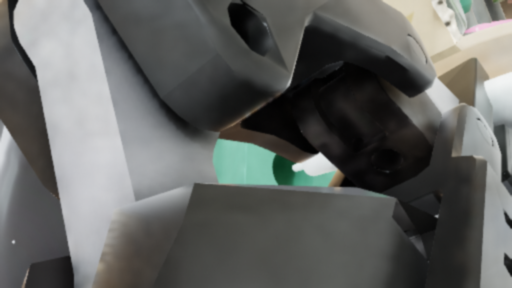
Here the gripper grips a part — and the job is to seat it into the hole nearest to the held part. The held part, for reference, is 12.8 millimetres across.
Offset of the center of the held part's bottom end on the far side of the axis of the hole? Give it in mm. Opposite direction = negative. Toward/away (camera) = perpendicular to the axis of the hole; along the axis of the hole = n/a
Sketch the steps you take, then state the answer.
Leading end at (293, 168), hole at (293, 170)
Gap along the axis ≈ 5.4 mm
Pushed straight in, it lands at (284, 172)
Its miss has a component of 9.1 px closer to the camera
Scale that way ≈ 2.35 px/mm
Offset = 9.1 / 2.35 = 3.9 mm
Answer: -3.9
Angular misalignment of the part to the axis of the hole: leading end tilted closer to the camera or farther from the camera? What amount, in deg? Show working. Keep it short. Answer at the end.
If it were straight, the part would be seen about 39° from end-on
It's seen about 36° from end-on
Its tail end leans 39 - 36 = 3° closer to the camera, so its leading end points farther from the camera
Answer: Farther, 3°
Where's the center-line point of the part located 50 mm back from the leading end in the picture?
(405, 134)
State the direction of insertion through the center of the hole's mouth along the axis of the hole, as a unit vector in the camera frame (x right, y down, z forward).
[-0.52, 0.28, 0.80]
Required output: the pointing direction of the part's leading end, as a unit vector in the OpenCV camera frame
[-0.51, 0.21, 0.83]
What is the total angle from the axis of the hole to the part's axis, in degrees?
5°
